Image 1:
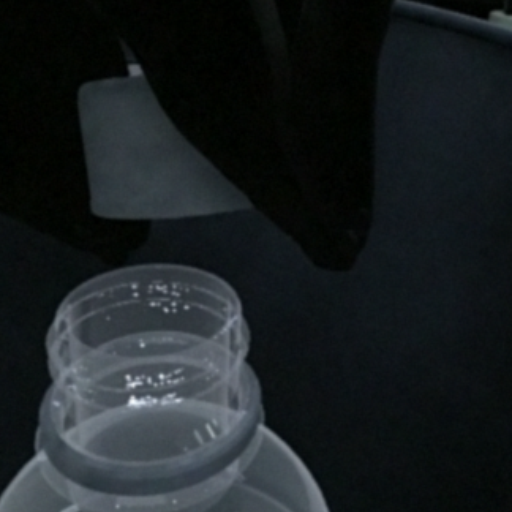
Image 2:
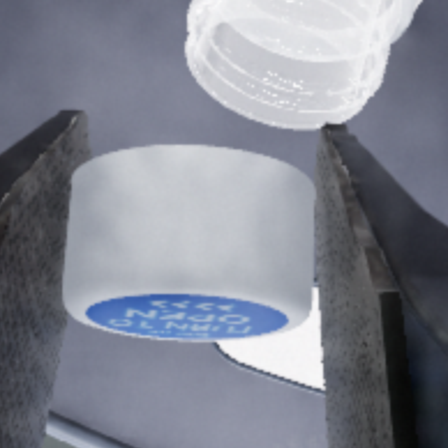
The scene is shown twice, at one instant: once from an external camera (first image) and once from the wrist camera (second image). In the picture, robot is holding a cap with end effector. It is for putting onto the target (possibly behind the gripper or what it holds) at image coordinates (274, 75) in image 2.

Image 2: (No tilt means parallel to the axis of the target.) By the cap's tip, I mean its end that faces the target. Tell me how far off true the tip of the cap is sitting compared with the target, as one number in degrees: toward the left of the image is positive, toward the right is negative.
15°

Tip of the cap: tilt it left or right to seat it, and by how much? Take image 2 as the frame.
Right by 15°

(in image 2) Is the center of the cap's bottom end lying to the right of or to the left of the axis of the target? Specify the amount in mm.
5.3 mm left

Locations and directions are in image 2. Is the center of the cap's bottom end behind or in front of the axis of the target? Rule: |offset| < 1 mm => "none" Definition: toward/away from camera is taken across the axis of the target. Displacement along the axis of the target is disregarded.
behind

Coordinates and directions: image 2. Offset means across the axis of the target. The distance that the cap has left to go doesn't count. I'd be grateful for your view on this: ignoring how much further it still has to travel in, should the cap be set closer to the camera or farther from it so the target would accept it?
closer

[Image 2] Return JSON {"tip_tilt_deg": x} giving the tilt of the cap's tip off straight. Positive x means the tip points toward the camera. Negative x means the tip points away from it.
{"tip_tilt_deg": 9}

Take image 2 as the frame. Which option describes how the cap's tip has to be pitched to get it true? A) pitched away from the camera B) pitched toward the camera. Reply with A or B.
A
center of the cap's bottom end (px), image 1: (212, 194)
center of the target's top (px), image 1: (151, 307)
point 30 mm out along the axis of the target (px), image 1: (142, 101)
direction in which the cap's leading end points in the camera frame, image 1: [0.09, 0.98, 0.15]
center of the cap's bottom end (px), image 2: (193, 189)
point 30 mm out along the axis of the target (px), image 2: (210, 275)
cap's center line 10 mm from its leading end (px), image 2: (189, 266)
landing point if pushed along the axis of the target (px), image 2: (227, 90)
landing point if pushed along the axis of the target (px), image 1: (212, 296)

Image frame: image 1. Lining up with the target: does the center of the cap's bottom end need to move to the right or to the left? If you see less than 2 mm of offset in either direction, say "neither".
left

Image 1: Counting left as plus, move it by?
8.4 mm

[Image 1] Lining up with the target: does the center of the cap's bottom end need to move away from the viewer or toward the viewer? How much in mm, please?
2.0 mm toward
